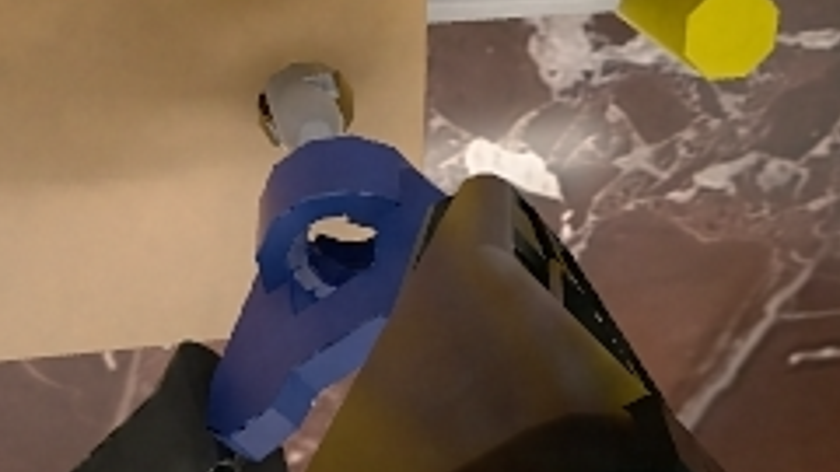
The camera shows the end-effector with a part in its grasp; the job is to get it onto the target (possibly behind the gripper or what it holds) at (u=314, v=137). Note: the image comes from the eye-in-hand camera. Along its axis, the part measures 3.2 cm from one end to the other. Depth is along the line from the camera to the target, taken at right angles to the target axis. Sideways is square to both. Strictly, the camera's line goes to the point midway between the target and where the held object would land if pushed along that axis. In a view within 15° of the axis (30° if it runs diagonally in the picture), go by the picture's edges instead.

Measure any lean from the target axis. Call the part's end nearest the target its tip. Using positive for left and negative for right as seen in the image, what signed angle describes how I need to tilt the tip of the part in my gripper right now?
12°
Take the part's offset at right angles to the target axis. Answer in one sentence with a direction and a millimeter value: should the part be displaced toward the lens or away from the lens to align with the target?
It should be displaced 4.7 mm toward the lens.
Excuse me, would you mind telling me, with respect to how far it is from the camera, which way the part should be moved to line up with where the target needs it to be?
Nearer the camera
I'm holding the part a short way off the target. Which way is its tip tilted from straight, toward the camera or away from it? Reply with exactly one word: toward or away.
toward
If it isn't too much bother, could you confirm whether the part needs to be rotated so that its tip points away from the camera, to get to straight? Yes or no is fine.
Yes
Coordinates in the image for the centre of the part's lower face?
(343, 202)
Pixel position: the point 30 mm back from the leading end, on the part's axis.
(349, 371)
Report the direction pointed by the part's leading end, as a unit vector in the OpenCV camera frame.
[-0.01, -0.51, 0.86]
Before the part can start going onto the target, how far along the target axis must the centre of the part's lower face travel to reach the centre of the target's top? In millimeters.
11.9 mm
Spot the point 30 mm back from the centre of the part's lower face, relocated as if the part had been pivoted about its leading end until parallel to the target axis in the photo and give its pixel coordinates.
(394, 327)
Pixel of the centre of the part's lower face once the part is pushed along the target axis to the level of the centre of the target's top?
(328, 165)
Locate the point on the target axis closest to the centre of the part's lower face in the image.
(329, 172)
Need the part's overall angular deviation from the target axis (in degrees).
14 deg
